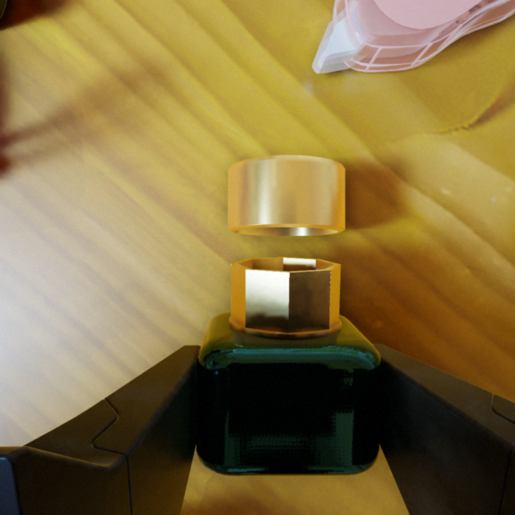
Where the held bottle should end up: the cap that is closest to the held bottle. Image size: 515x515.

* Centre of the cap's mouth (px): (285, 232)
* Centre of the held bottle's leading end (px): (285, 262)
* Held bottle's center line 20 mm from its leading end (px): (283, 345)
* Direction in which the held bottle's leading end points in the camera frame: [0.02, -0.99, -0.10]
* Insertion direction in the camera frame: [0.01, -1.00, 0.03]
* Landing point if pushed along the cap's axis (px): (286, 227)

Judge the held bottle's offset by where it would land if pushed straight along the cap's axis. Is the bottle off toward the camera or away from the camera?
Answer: toward the camera

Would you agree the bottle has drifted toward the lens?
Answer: Yes

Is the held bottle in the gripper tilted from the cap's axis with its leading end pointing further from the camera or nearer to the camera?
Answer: Nearer

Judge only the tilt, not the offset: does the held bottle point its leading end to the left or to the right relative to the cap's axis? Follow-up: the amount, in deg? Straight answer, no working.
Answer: 1.0° right

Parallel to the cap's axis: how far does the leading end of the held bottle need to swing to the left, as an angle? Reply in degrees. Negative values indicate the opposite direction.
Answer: +1.0
